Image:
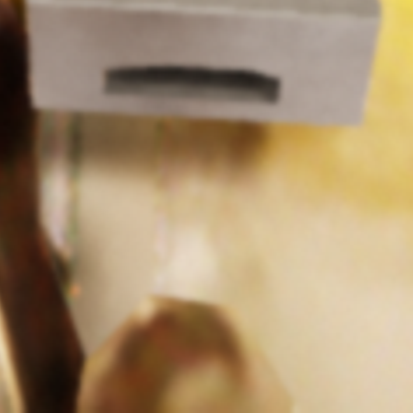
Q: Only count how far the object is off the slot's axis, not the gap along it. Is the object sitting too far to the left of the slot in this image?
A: No
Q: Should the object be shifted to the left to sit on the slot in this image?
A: Yes
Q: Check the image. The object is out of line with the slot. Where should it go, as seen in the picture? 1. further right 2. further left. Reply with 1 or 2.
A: 2
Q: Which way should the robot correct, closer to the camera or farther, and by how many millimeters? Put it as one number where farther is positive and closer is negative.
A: +0.9 mm
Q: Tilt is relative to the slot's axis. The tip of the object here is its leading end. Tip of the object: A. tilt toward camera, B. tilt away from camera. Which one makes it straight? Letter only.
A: A
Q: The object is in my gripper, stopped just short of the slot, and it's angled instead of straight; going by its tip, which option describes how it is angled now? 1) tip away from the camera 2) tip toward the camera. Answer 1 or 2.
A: 1
